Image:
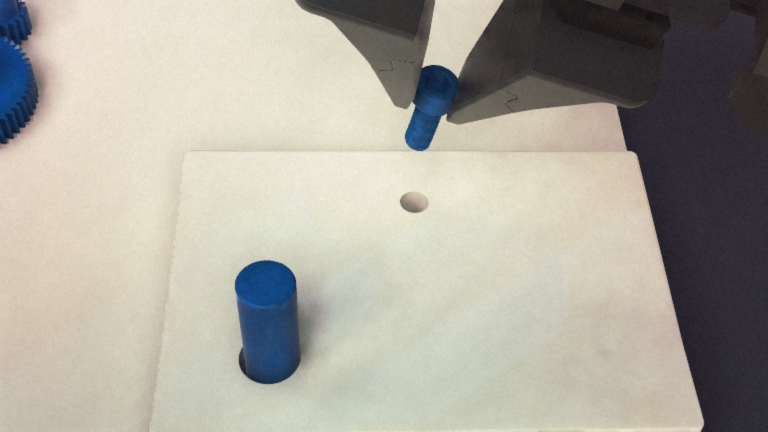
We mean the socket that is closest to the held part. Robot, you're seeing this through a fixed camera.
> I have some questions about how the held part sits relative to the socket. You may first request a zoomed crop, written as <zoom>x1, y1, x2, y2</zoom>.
<zoom>360, 40, 580, 260</zoom>
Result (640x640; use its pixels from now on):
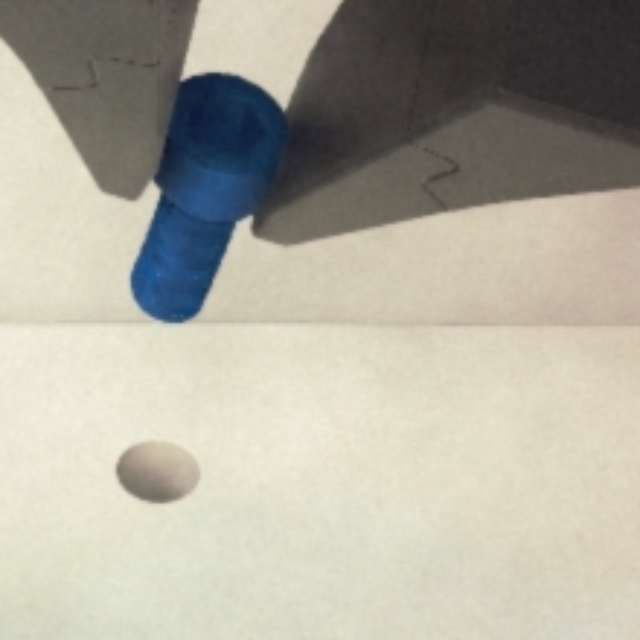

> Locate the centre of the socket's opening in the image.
(158, 470)

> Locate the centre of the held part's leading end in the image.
(166, 291)

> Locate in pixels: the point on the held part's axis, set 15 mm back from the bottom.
(197, 203)

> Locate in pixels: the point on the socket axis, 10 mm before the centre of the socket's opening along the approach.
(163, 408)

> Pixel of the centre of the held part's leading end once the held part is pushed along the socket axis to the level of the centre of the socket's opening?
(150, 478)

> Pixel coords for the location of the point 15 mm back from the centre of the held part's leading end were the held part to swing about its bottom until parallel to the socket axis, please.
(175, 185)

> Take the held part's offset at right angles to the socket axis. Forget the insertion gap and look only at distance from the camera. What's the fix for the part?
Move it away from the camera.

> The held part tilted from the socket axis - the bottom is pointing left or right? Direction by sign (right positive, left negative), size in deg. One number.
-9

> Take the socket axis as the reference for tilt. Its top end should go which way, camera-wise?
Away from the camera.

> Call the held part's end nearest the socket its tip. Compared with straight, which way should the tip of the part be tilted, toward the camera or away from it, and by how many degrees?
Toward the camera, 8°
